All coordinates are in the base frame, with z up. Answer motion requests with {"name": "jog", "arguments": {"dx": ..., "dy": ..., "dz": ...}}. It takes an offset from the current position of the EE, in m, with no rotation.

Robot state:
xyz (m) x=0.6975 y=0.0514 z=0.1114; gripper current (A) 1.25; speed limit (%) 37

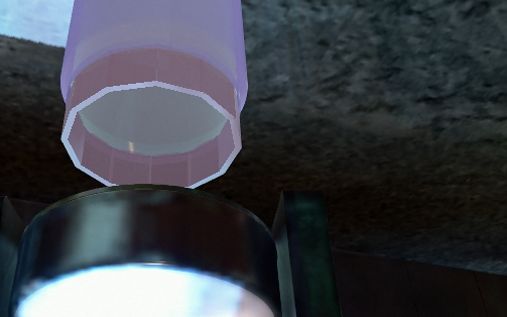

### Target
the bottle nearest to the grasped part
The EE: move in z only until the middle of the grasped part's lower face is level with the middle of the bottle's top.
{"name": "jog", "arguments": {"dx": 0.0000, "dy": 0.0000, "dz": -0.0306}}
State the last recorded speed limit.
37%
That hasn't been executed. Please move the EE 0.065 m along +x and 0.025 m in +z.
{"name": "jog", "arguments": {"dx": 0.0650, "dy": 0.0000, "dz": 0.0250}}
